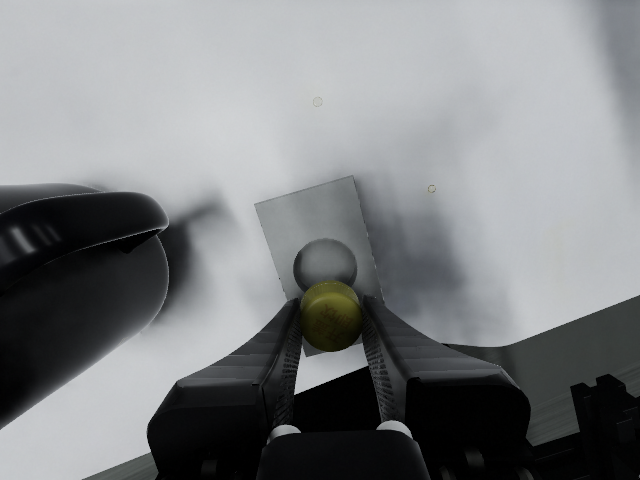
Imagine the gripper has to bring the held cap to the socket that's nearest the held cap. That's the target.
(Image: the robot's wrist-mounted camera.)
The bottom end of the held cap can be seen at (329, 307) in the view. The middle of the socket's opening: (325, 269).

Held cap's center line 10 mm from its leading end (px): (330, 317)
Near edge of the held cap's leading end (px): (327, 279)
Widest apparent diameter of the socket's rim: 64 px
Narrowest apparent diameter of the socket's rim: 61 px
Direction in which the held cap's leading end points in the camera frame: [-0.01, -0.18, 0.98]
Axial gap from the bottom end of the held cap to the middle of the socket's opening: 5 mm
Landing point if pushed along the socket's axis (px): (329, 303)
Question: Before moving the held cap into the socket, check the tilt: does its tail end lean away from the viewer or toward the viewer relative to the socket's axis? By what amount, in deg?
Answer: 2° toward
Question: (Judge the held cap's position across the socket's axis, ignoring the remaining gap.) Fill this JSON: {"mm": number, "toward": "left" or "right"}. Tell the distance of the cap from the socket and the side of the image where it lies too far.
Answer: {"mm": 1, "toward": "right"}
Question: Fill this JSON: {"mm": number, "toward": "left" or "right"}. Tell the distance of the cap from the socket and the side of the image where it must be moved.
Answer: {"mm": 1, "toward": "left"}
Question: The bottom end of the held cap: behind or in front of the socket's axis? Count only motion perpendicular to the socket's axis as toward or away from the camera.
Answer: Behind
